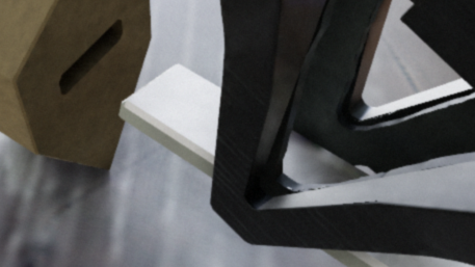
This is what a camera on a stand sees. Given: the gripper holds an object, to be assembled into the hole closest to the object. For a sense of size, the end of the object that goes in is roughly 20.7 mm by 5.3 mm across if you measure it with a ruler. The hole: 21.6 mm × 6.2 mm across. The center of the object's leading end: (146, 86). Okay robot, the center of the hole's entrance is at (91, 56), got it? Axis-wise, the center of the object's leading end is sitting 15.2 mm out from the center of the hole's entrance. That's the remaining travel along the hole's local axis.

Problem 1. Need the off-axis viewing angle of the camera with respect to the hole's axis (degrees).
60°
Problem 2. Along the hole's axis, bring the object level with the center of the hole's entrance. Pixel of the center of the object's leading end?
(90, 57)
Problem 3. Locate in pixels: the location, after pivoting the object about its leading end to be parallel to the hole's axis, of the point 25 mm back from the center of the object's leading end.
(249, 141)
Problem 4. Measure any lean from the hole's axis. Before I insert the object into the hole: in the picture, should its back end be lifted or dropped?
Lifted
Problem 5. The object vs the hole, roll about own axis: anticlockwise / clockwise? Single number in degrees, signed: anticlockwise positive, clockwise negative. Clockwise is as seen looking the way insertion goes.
-18
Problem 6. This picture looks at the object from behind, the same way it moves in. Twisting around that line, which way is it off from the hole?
Clockwise.
